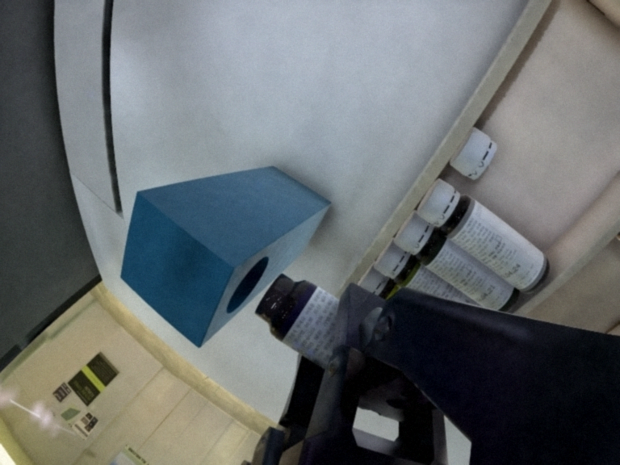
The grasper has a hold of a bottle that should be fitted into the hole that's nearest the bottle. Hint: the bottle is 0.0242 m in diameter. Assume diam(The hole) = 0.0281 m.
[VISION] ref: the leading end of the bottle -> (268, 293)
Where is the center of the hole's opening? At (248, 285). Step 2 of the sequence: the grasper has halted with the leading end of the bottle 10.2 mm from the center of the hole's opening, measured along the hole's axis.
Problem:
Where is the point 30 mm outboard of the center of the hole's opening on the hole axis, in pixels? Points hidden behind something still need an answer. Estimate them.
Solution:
(310, 328)
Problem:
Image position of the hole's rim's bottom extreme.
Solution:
(228, 313)
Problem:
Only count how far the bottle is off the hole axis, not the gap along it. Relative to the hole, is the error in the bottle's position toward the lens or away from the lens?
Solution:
Toward the lens
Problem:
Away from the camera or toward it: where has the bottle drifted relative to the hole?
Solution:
Toward it
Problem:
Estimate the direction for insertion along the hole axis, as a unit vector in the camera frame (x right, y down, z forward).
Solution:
[-0.83, -0.54, 0.14]
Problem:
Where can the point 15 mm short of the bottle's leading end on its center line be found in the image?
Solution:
(303, 316)
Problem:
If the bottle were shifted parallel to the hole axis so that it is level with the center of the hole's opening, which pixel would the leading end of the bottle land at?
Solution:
(246, 278)
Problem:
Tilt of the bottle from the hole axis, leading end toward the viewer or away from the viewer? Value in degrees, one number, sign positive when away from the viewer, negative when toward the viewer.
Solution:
-1
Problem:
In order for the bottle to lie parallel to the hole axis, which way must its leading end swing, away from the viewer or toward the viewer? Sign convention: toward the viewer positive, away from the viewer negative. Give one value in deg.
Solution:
-1
